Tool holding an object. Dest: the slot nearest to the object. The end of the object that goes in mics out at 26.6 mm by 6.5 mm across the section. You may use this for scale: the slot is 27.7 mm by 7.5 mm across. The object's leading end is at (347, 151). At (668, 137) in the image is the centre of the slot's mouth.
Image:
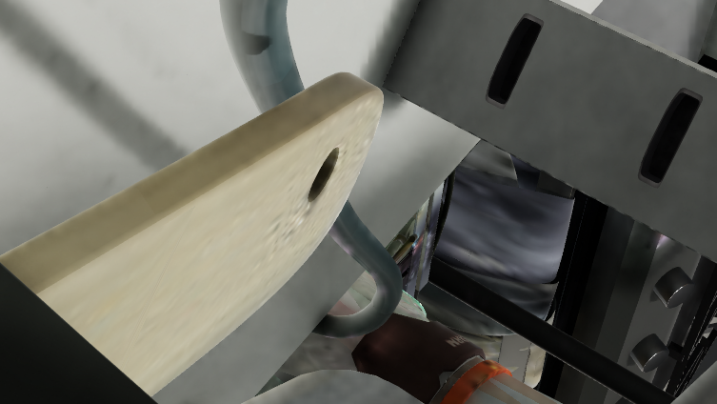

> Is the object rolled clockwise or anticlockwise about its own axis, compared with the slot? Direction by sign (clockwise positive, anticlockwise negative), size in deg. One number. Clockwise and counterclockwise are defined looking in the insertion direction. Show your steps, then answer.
Across its leading end, its midline runs from (328, 141) to (366, 161)
Matched to the slot, that would run from (327, 141) to (366, 160)
So it's rolled about 2° clockwise
Answer: 2
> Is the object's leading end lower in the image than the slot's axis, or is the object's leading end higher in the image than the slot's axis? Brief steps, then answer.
Leading end at (347, 151), slot at (668, 137)
Gap along the axis ≈ 223.4 mm
Pushed straight in, it lands at (670, 128)
Its miss has a component of 9.1 px toward the top of the picture
Scale that way ≈ 3.37 px/mm
Offset = 9.1 / 3.37 = 2.7 mm
Answer: higher
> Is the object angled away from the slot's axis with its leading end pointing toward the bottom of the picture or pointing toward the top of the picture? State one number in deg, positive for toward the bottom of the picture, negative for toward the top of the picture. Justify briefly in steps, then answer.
Leading end at (347, 151)
50 mm back along its center line: (157, 278)
If it were straight, that would be at (123, 166)
The difference has a component of 111.8 px toward the bottom of the picture
At about 10.43 px/mm, that's 111.8 / 10.43 = 10.7 mm
Its tail end leans asin(10.7 / 50) = 12° that way, so its leading end points toward the top of the picture
Answer: -12
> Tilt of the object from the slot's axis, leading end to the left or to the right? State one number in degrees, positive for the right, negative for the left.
-3
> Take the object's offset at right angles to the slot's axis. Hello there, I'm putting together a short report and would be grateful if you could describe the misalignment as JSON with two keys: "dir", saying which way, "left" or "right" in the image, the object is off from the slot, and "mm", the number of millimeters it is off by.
{"dir": "right", "mm": 0.7}
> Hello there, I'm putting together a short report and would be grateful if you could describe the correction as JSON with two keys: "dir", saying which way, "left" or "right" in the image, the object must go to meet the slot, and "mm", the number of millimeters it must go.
{"dir": "left", "mm": 0.7}
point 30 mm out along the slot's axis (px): (646, 139)
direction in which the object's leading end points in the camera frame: [0.35, -0.20, 0.91]
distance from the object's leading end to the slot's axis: 2.8 mm
